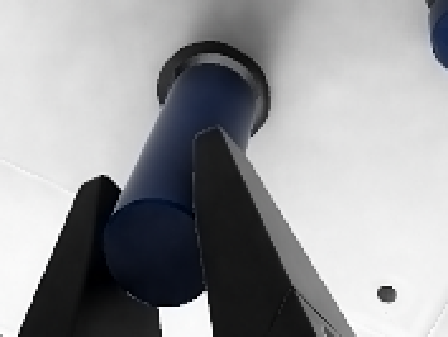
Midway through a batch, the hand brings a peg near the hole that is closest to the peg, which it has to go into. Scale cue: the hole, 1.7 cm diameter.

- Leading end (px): [212, 103]
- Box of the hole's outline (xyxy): [168, 53, 259, 136]
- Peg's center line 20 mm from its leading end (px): [194, 154]
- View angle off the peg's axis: 26°
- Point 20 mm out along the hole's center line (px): [196, 154]
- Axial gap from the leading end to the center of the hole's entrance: 0.0025 m
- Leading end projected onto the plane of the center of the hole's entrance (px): [214, 96]
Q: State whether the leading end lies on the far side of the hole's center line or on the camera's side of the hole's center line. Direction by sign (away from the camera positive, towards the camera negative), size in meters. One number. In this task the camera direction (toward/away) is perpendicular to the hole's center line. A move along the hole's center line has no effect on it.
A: 0.0002
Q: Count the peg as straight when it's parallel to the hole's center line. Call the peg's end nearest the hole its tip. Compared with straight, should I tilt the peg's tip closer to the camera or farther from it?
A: Closer to the camera.
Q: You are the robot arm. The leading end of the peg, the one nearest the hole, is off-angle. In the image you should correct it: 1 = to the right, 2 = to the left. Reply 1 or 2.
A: 2
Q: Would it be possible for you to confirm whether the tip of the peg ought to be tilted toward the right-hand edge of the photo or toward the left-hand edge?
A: It ought to be tilted toward the left-hand edge.
